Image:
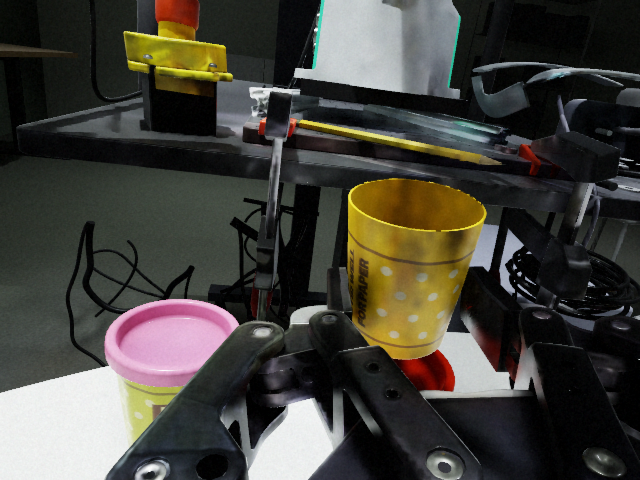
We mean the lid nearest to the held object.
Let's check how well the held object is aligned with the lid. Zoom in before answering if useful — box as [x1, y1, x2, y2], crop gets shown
[250, 110, 610, 470]
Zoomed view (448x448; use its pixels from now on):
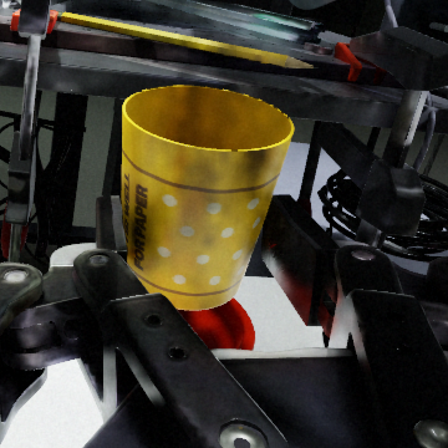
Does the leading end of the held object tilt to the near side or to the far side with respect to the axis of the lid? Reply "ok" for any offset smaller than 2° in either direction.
far side
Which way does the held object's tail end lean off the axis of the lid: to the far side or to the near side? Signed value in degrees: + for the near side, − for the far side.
+7
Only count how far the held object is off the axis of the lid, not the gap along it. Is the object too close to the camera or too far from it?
Too far
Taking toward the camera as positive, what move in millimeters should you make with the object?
7 mm
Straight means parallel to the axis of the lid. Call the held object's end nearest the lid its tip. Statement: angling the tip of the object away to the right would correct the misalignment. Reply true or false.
false
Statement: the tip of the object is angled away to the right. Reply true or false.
true
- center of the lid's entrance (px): (174, 312)
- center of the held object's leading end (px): (180, 273)
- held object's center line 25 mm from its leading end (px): (191, 207)
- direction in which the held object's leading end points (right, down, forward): [-0.05, 0.89, 0.46]
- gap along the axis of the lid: 10 mm
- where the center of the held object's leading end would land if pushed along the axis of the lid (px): (174, 298)
